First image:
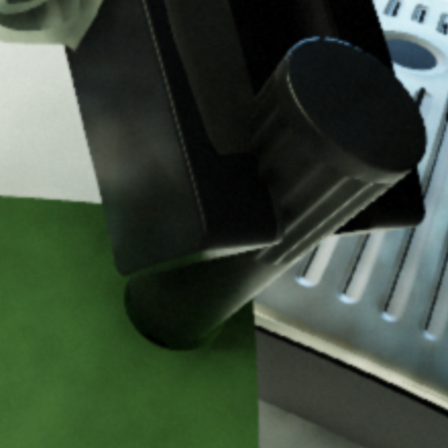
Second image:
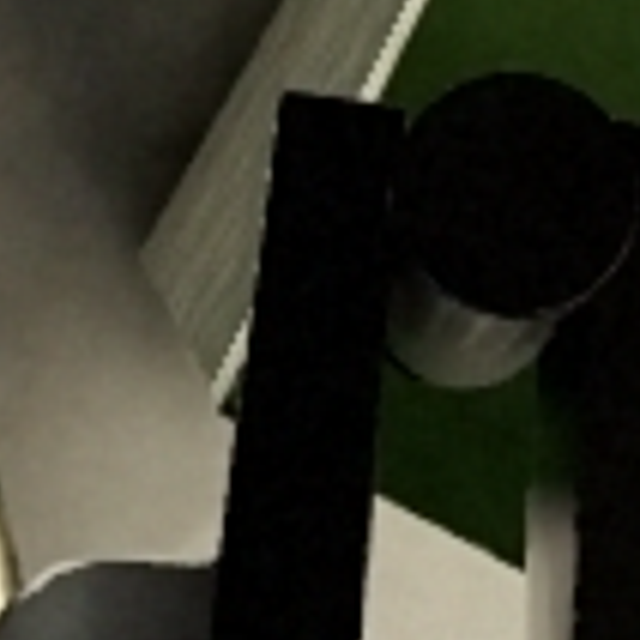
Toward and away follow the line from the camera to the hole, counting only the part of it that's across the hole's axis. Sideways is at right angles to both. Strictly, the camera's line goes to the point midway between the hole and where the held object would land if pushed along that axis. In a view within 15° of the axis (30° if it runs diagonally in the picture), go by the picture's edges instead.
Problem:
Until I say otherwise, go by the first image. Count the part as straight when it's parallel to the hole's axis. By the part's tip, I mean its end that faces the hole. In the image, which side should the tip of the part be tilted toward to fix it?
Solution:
Right

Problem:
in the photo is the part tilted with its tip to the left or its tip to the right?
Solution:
left

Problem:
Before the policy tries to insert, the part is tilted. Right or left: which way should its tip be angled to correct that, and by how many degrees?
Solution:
Right, 7.2 degrees

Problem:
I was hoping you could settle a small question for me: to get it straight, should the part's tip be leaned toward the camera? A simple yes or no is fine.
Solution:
Yes

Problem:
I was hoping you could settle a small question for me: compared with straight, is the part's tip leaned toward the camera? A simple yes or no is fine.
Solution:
No
